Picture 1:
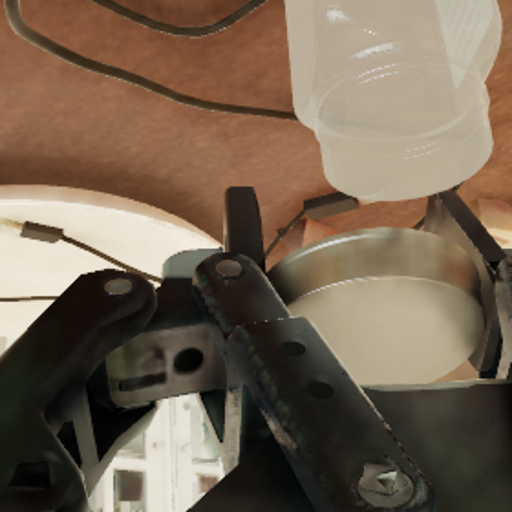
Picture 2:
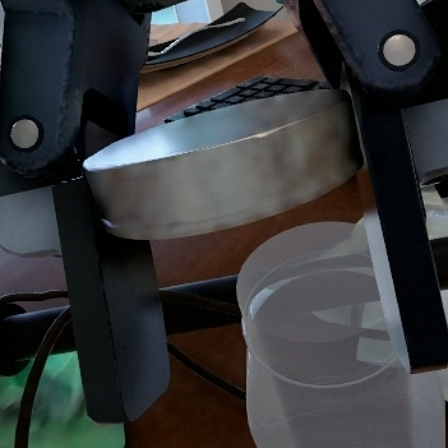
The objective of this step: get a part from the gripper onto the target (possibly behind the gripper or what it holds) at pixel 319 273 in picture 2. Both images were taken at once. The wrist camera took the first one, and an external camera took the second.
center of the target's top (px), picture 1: (409, 161)
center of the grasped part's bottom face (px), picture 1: (366, 300)
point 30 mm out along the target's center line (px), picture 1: (432, 296)
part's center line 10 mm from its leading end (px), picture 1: (372, 343)
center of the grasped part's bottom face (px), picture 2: (235, 182)
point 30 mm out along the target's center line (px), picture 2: (299, 147)
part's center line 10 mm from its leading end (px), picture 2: (219, 125)
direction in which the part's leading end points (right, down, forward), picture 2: [0.23, 0.92, 0.32]
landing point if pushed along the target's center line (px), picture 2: (265, 299)
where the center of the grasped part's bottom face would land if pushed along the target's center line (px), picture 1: (350, 174)
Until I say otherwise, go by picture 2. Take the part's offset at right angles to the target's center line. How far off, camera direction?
4.4 mm too close to the camera.
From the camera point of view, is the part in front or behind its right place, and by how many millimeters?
In front, 4.4 mm
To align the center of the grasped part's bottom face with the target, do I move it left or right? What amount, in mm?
right, 12.1 mm
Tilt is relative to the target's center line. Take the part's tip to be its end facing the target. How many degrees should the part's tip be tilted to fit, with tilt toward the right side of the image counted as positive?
-2°
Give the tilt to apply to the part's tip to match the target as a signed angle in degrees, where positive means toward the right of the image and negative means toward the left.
-2°
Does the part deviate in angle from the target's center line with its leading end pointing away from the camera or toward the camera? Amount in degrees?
toward, 15°
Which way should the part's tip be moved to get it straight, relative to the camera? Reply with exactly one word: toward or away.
away
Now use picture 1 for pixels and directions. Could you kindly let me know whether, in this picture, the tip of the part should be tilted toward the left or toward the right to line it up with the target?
The tip should be tilted toward the right.
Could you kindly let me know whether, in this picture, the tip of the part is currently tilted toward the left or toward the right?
The tip is tilted toward the left.
